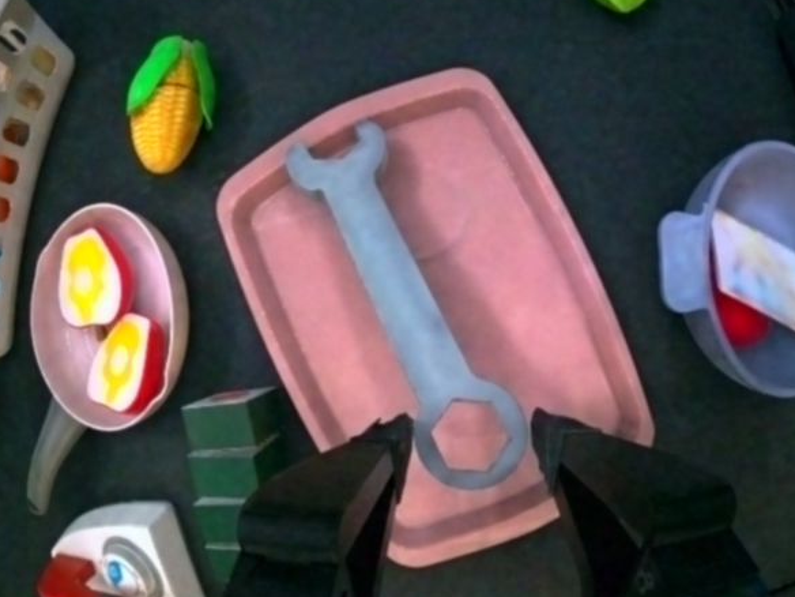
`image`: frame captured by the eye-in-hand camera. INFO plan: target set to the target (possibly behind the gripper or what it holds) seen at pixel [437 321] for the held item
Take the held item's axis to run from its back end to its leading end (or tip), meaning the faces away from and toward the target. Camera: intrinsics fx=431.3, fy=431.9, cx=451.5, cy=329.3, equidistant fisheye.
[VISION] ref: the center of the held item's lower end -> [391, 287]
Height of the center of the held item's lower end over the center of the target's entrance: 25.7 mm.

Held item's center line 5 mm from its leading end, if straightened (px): [390, 286]
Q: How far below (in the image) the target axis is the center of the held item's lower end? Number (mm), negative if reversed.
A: -13.5
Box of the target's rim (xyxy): [221, 74, 652, 563]
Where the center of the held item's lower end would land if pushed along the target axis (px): [398, 290]
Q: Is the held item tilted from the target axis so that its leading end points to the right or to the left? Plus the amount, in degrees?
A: Left, 1°
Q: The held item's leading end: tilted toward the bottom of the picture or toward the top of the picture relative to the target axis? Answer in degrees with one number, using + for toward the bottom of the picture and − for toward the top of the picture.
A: 19
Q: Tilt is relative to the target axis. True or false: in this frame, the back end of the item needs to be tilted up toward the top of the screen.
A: False
